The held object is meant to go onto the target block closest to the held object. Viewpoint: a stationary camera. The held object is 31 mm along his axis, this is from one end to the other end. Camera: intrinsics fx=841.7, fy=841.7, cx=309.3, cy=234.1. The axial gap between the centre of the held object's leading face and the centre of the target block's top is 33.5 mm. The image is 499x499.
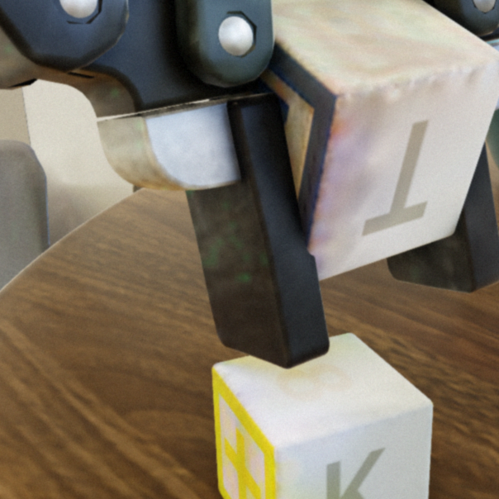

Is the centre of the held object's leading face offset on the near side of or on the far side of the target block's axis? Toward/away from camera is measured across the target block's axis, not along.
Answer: Near side
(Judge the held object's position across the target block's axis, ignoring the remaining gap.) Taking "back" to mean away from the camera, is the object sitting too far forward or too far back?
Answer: too far forward
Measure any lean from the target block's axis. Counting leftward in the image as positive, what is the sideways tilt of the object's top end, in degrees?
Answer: -10°
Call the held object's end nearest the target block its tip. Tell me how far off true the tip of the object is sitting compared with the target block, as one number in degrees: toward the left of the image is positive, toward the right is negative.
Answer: 10°
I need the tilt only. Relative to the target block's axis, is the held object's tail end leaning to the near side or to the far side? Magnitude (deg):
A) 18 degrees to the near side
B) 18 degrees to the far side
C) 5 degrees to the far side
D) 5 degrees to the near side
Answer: A
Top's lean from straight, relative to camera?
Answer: 18° toward the camera.
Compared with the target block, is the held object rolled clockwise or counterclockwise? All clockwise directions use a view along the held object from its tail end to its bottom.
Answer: Counterclockwise
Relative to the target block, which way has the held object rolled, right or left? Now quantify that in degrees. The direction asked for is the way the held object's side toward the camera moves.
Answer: Right, 9 degrees
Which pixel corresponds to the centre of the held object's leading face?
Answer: (326, 205)
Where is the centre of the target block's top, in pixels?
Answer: (318, 380)
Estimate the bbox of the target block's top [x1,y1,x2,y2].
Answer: [209, 329, 436, 446]
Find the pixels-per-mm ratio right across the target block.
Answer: 5.7
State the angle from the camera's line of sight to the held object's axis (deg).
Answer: 54 degrees
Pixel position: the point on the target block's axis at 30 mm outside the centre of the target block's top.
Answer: (317, 218)
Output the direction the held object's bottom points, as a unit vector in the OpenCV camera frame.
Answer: [-0.16, 0.77, 0.61]
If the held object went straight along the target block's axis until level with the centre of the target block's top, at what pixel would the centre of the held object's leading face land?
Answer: (326, 391)
